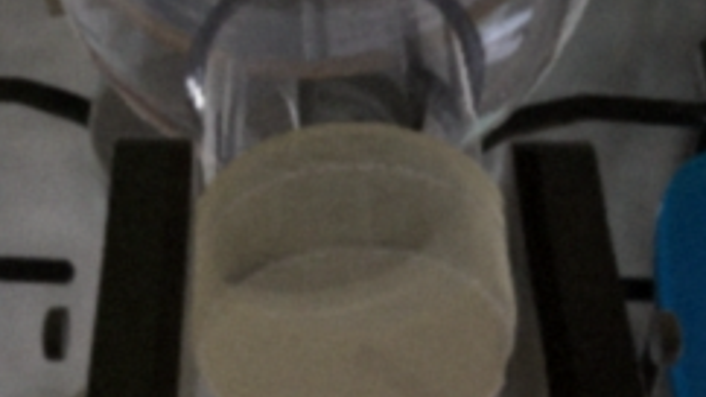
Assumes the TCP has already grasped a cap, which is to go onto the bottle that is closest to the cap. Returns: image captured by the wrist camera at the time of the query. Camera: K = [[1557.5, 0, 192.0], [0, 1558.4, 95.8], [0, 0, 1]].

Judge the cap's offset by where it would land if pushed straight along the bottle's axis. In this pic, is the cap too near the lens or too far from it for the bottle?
Too far

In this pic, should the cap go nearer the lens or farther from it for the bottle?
Nearer

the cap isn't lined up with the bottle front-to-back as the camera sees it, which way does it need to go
forward, toward the camera

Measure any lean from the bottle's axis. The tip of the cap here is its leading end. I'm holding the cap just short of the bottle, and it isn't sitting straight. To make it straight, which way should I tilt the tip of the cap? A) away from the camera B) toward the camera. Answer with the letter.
A
